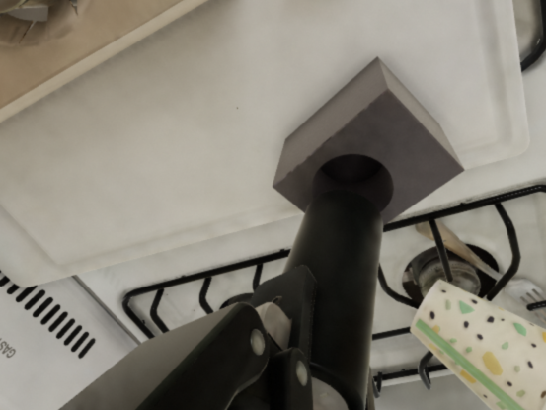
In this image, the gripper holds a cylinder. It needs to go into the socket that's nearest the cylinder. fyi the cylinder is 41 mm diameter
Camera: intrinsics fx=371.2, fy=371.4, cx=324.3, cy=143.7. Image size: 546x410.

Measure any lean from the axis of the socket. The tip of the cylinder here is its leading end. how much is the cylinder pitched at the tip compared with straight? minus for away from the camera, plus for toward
-5°
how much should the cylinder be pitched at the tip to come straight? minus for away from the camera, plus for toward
+5°
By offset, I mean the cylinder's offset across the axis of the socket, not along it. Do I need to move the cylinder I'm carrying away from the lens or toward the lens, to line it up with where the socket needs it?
I need to move it toward the lens.
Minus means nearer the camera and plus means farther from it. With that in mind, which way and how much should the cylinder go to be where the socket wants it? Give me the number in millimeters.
-10 mm
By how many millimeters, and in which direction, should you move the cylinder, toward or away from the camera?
10 mm toward the camera
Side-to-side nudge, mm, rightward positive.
5 mm
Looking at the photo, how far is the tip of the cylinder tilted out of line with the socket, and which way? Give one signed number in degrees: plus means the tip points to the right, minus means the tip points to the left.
9°
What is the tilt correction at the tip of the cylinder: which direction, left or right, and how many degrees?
Left, 9°
